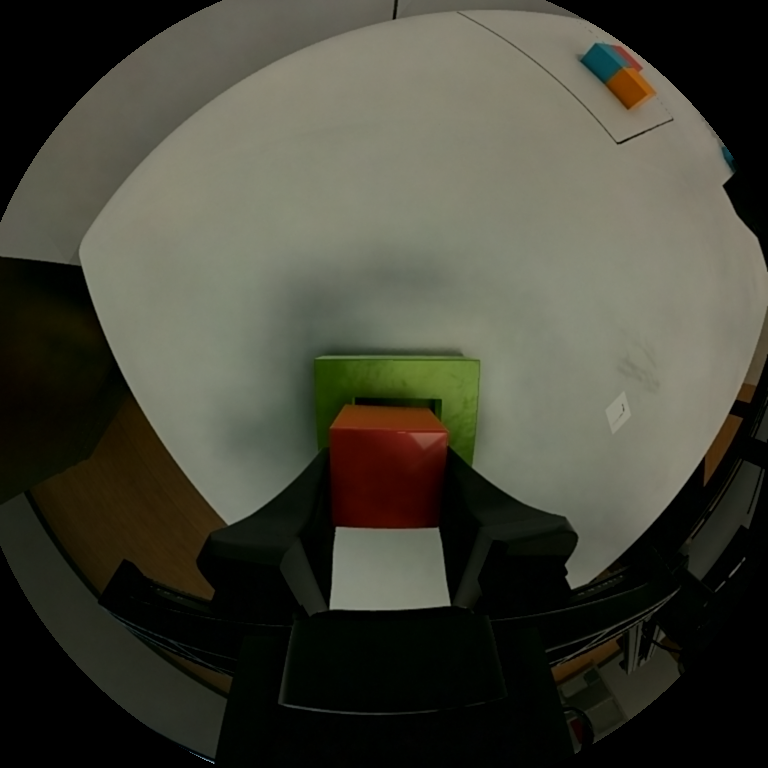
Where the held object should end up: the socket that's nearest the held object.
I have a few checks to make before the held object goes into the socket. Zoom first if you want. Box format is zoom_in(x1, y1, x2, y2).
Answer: zoom_in(280, 320, 500, 540)
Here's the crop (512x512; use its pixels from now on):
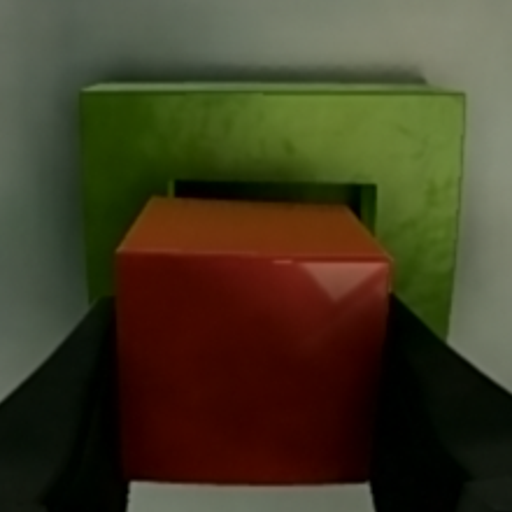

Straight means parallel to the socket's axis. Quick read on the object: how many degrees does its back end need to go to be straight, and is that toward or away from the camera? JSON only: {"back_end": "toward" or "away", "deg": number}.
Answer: {"back_end": "away", "deg": 2.8}

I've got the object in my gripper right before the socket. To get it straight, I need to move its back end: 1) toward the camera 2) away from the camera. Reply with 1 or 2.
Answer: 2

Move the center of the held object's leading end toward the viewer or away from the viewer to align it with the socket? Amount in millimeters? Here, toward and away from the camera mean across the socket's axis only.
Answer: 1 mm away

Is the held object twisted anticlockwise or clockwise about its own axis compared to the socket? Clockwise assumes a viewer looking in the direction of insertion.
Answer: clockwise

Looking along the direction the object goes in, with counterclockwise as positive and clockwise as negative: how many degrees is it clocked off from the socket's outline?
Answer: -1.7°

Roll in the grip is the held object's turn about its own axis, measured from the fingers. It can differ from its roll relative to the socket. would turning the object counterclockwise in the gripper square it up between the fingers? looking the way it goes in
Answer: yes
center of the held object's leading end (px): [246, 295]
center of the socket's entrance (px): [271, 280]
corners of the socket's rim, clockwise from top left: [166, 180], [377, 179], [366, 368], [172, 371]
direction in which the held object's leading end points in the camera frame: [-0.01, -0.11, 0.99]
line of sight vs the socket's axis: 20.7°
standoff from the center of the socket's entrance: 9 mm
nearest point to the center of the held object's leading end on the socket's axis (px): [274, 295]
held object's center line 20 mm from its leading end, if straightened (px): [249, 335]
